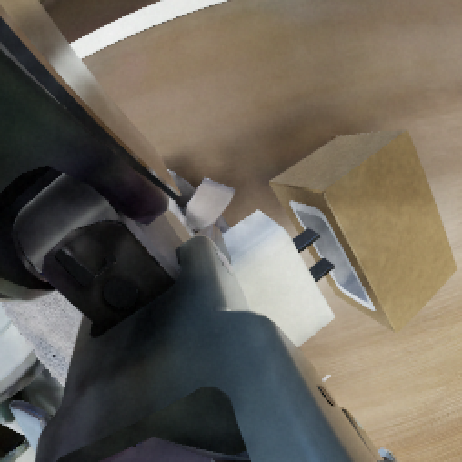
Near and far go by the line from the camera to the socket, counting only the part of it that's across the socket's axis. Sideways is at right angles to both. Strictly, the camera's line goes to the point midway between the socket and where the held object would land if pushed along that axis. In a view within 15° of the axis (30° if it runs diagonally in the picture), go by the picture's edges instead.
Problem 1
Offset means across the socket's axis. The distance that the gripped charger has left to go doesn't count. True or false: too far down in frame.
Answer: False
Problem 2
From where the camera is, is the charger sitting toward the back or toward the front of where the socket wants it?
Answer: front
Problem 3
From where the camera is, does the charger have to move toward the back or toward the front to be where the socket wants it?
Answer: back
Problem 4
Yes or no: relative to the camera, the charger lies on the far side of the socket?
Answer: No
